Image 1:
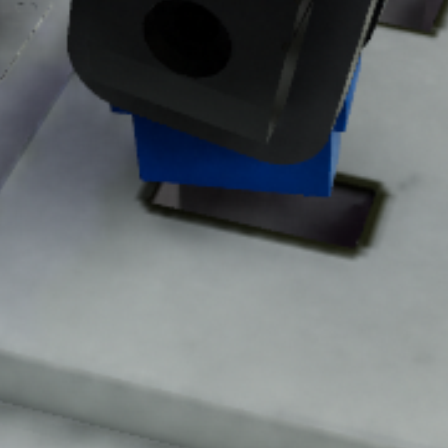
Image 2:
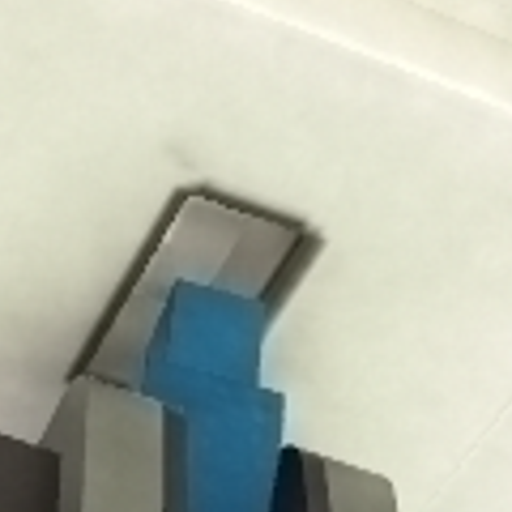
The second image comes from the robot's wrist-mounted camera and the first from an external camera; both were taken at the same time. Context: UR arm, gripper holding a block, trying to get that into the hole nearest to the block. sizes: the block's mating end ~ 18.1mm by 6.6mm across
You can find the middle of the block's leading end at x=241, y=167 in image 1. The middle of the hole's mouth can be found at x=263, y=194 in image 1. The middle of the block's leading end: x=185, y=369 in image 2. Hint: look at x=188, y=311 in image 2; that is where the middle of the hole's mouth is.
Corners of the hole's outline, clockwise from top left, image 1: x=176, y=144, x=375, y=188, x=356, y=248, x=147, y=201
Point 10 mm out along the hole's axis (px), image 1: x=267, y=112
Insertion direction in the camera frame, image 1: [-0.07, 0.66, 0.75]
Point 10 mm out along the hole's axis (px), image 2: x=182, y=416
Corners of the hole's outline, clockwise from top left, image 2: x=189, y=195, x=305, y=235, x=187, y=416, x=79, y=382
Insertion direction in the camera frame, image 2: [0.03, -0.75, 0.66]
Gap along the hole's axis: 4 mm
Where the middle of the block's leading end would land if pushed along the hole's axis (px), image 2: x=186, y=333
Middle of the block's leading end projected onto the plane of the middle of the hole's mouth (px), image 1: x=240, y=195
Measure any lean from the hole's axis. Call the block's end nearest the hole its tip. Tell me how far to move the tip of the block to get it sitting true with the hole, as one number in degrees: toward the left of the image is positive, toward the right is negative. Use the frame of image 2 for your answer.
3°
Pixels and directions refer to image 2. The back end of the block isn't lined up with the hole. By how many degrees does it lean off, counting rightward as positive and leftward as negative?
-3°
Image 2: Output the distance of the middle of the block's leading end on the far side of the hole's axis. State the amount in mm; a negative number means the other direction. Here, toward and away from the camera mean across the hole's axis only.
2
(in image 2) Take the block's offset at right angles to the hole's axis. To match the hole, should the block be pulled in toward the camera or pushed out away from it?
Pulled in
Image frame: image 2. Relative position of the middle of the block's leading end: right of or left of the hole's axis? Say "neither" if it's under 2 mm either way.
neither
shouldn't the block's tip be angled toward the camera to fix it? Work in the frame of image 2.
no
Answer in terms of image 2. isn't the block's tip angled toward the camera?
yes
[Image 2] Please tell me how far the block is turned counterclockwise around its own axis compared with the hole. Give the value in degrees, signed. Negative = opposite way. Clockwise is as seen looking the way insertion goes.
7
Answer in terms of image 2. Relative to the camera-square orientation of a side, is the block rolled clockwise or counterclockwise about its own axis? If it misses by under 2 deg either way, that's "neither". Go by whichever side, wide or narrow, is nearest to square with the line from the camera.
Clockwise
